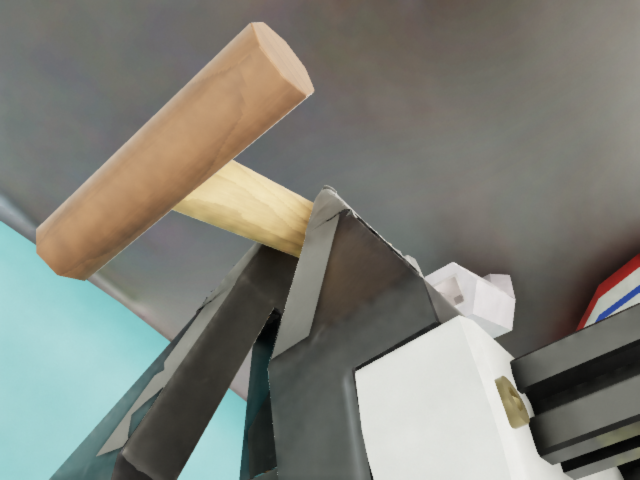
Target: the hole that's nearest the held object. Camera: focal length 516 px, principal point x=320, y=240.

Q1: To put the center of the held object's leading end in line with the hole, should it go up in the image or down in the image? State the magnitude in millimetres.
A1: 0.2 mm up
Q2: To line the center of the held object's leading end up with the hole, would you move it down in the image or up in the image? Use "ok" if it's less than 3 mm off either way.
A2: ok
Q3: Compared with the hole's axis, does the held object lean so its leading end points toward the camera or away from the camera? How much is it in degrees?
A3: 5° away
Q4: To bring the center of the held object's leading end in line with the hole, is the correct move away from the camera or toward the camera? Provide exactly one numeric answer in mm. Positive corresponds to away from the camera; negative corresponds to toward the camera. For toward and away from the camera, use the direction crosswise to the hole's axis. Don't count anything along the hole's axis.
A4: 4.1
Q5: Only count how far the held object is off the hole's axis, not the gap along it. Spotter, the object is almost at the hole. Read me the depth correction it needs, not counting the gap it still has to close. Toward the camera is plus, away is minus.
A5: -4.1 mm
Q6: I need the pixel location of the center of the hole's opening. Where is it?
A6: x=447, y=294
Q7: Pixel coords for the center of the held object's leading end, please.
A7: x=413, y=279
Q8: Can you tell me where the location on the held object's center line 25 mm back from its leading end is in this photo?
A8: x=378, y=263
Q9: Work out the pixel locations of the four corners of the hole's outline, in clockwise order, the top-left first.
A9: x=431, y=288, x=454, y=276, x=464, y=300, x=440, y=312
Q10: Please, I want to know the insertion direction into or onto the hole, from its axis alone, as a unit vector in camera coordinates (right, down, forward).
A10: [0.65, 0.28, 0.71]
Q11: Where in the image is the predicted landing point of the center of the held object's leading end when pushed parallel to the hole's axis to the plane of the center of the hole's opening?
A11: x=456, y=298
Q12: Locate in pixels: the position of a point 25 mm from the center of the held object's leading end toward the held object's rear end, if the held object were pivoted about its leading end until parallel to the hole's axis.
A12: x=372, y=261
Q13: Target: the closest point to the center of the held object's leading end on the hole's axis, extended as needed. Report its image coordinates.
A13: x=404, y=275
